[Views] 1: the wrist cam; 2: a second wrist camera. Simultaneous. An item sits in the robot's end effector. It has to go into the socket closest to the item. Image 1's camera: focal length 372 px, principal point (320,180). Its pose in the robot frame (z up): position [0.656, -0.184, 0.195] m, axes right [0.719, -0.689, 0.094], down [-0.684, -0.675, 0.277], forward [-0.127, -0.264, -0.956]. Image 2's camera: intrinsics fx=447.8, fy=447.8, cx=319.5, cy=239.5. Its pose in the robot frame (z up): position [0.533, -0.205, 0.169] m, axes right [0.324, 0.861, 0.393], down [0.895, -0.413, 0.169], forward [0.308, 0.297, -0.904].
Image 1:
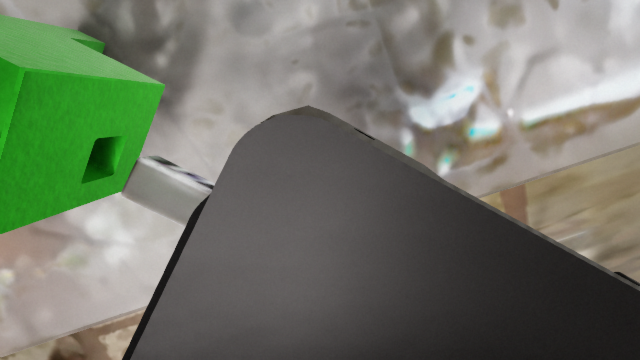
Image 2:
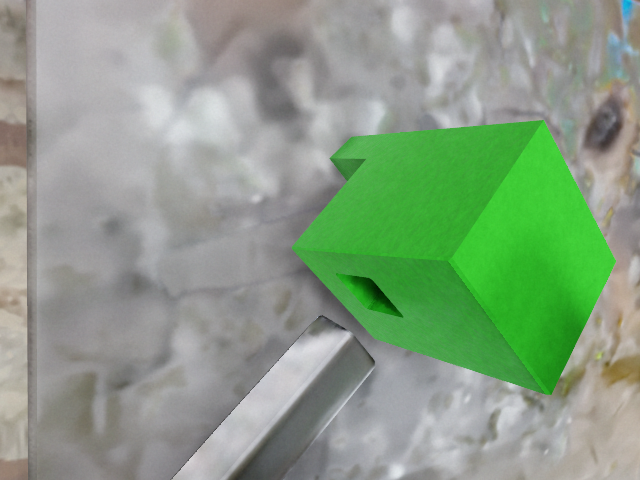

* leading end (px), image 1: (137,173)
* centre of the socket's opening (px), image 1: (105,158)
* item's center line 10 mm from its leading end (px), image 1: (165,186)
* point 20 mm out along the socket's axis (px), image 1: (157,183)
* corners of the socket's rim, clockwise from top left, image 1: (95,138), (128,134), (113,175), (80,184)
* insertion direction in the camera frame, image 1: [-0.90, -0.44, 0.00]
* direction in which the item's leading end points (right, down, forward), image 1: [-0.89, -0.45, -0.11]
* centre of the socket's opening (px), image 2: (368,294)
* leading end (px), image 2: (348,337)
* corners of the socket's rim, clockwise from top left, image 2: (334,272), (371,278), (405,318), (366,308)
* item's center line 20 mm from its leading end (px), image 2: (298,396)
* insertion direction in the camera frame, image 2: [0.59, -0.72, 0.35]
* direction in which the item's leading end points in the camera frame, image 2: [0.67, -0.69, 0.27]
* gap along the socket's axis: 14 mm
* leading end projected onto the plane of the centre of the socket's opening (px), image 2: (376,298)
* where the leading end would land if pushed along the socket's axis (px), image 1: (101,156)
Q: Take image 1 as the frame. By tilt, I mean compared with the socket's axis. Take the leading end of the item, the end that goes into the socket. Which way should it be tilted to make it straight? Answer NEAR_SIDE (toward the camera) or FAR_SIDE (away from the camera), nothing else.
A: FAR_SIDE
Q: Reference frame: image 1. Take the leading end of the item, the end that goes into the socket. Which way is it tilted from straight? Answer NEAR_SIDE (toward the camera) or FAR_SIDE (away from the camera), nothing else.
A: NEAR_SIDE
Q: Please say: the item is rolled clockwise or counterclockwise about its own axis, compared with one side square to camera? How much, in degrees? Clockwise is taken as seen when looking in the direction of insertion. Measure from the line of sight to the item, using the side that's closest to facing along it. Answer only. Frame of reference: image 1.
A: 15.8° counterclockwise
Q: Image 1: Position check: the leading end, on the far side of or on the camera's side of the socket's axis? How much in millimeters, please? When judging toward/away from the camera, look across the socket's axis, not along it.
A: 3 mm to the camera's side
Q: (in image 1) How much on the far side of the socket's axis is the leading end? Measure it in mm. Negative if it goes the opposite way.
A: -3
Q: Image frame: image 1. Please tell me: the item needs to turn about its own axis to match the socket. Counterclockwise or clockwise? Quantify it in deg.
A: 7.5° counterclockwise
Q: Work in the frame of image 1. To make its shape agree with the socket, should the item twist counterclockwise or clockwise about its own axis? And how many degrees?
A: 7.5° counterclockwise
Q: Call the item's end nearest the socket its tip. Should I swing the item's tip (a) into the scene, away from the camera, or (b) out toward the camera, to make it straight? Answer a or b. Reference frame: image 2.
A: a
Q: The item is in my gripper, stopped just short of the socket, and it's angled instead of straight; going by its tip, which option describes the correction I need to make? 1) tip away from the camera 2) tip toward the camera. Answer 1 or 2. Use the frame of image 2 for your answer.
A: 1
